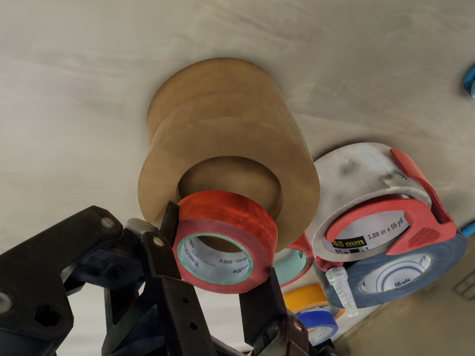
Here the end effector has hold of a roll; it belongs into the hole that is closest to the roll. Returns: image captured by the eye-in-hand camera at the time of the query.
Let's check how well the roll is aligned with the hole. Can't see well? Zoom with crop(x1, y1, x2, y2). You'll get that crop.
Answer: crop(110, 140, 320, 350)
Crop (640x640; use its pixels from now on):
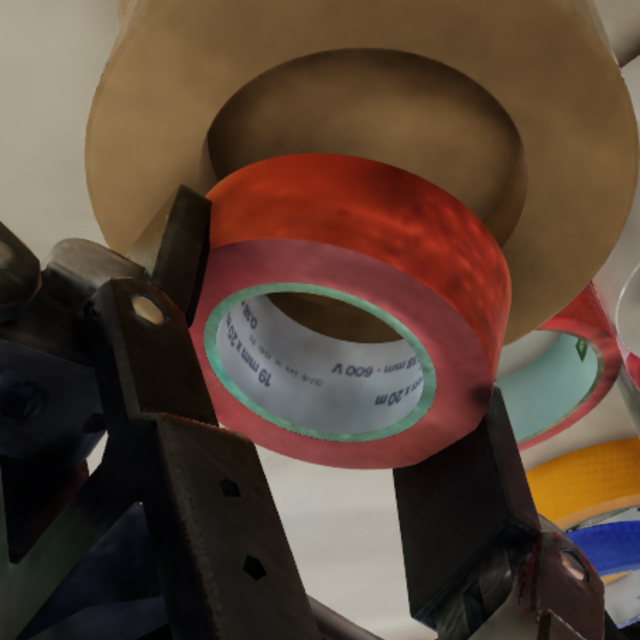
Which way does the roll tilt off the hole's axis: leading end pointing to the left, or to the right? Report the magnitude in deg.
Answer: 12° right
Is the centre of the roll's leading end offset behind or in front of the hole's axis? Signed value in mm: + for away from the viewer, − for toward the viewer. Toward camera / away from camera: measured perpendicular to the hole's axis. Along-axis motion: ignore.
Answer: 11
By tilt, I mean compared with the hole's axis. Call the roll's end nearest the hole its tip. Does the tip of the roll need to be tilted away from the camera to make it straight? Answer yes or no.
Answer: yes
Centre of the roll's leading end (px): (348, 274)
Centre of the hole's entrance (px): (363, 187)
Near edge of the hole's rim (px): (365, 43)
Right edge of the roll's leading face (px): (511, 299)
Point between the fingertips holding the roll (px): (309, 319)
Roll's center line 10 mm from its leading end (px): (334, 320)
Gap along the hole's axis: 9 mm
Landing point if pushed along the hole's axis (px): (348, 240)
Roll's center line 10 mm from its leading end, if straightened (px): (347, 317)
